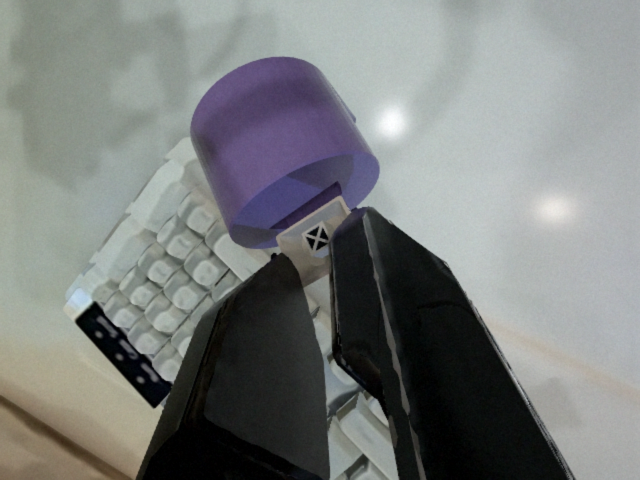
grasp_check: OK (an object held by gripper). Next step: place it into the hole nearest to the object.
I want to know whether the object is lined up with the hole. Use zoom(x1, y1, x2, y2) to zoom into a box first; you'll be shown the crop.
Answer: zoom(210, 130, 360, 280)
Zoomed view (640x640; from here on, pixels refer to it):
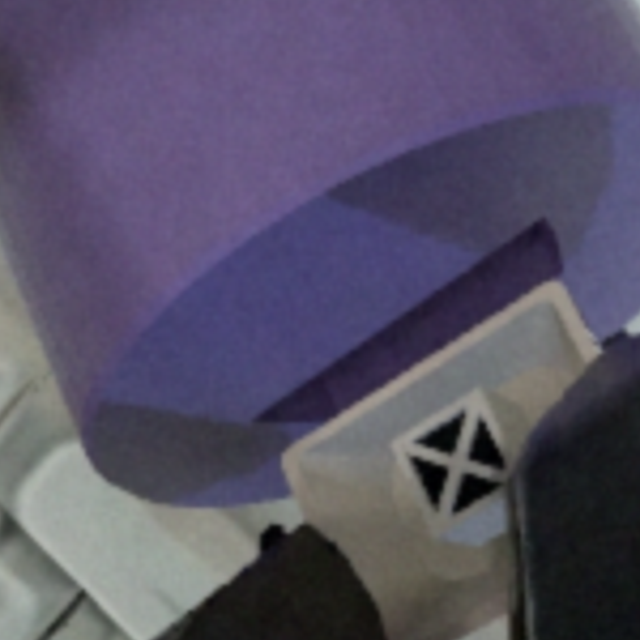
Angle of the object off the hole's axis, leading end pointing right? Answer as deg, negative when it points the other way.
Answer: 2
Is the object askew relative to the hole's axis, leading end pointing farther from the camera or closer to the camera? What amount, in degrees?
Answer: 2 degrees farther
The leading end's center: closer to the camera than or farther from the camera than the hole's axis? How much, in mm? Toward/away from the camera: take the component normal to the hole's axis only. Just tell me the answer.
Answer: 3 mm farther
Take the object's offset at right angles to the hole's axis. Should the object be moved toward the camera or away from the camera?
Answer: toward the camera
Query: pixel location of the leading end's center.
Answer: [439, 380]
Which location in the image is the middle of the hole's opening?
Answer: [422, 336]
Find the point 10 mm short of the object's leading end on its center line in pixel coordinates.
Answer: [497, 504]
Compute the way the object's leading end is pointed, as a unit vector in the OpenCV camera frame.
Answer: [-0.40, -0.86, 0.32]
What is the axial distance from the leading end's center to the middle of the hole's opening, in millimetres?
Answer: 2
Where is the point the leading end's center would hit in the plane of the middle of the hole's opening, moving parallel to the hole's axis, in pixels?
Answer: [425, 353]
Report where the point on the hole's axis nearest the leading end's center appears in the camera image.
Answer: [437, 365]
